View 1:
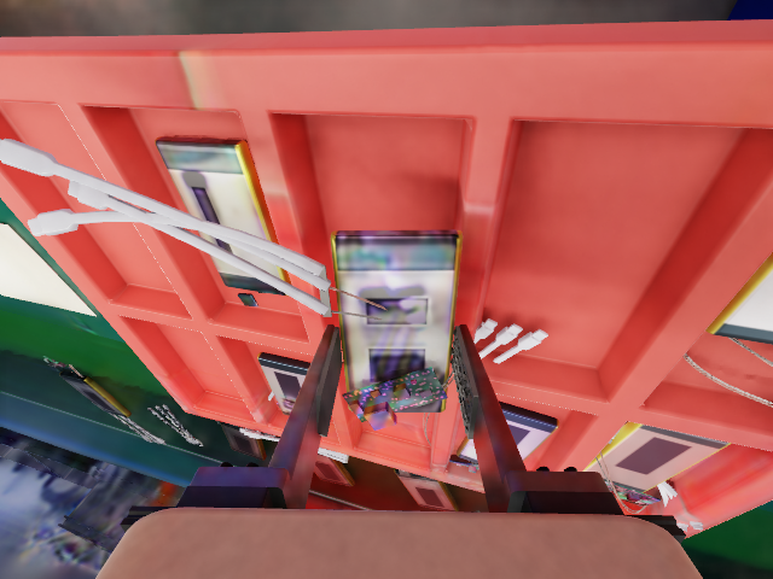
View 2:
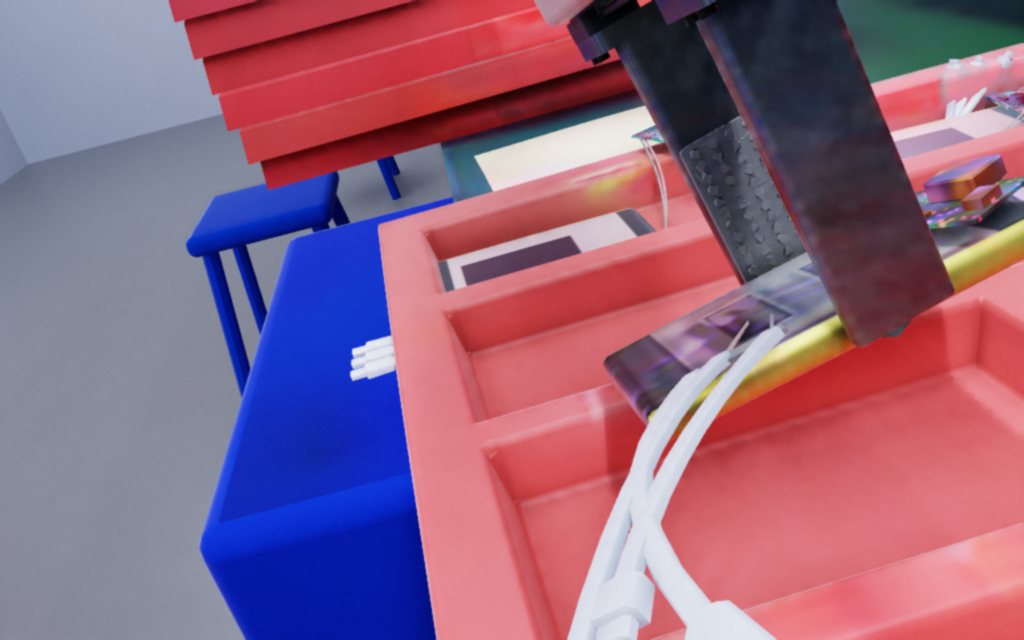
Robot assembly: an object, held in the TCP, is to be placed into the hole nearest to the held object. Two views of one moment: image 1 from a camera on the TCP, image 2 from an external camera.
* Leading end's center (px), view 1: (396, 327)
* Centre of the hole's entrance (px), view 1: (377, 271)
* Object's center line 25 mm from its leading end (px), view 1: (396, 359)
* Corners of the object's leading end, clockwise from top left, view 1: (334, 229), (459, 228), (442, 400), (351, 399)
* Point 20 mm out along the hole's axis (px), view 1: (366, 294)
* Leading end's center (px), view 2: (816, 320)
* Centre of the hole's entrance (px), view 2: (807, 449)
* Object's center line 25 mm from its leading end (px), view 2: (782, 239)
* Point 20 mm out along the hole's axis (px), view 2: (802, 388)
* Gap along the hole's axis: 26.8 mm
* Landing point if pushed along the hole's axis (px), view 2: (822, 400)
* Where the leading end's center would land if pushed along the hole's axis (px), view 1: (408, 293)
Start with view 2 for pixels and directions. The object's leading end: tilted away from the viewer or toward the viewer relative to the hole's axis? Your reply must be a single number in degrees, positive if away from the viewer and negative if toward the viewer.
-8
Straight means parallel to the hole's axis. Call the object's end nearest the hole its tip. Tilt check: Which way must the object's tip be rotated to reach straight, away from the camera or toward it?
The tip must be rotated 8° away from the camera.
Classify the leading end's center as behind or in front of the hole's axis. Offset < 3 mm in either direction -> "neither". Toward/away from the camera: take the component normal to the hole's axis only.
Behind
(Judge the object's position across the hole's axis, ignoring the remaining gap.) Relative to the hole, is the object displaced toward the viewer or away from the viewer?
Away from the viewer
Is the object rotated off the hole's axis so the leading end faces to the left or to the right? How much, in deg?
Right, 17°
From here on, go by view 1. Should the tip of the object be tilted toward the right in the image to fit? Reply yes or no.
yes
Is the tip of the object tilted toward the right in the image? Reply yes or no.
no
